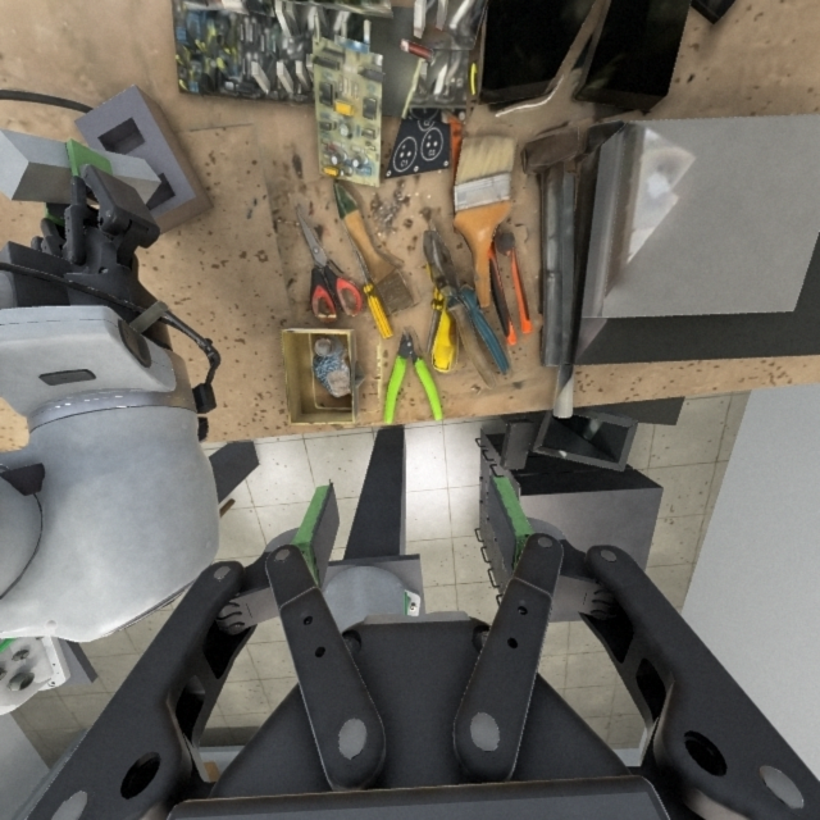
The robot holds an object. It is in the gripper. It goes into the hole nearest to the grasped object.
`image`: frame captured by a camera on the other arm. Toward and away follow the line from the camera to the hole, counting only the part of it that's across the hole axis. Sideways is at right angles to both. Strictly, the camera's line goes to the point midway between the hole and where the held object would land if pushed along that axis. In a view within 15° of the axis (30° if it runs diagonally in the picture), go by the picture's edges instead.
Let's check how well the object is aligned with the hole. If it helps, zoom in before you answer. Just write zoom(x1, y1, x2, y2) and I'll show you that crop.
zoom(0, 10, 240, 250)
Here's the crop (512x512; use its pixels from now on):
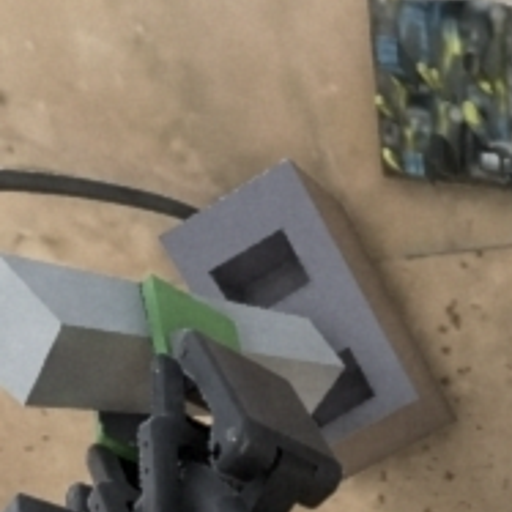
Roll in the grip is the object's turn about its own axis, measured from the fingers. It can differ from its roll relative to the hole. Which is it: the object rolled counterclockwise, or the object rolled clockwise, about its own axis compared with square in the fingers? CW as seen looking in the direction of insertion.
counterclockwise
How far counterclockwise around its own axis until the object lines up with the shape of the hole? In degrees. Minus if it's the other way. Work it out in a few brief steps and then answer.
Across its leading end, its midline runs from [285, 349] to [324, 397]
Matched to the hole, that would run from [287, 347] to [323, 398]
So it's rolled about 8° counterclockwise
Answer: -8
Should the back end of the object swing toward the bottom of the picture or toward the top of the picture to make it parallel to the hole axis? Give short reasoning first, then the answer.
Leading end at [305, 373]
50 mm back along its center line: [197, 359]
If it were straight, that would be at [198, 319]
The difference has a component of 38.2 px toward the bottom of the picture
At about 2.67 px/mm, that's 38.2 / 2.67 = 14.3 mm
Its back end leans asin(14.3 / 50) = 17° that way, so its leading end points toward the top of the picture
Answer: up
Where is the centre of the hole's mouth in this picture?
[327, 392]
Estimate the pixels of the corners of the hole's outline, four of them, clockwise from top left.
[277, 386], [349, 346], [377, 397], [307, 435]
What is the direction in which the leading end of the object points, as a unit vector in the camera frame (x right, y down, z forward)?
[0.13, -0.53, 0.84]
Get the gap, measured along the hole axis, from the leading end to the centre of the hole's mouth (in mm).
11.1
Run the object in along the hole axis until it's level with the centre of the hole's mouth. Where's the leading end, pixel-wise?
[324, 383]
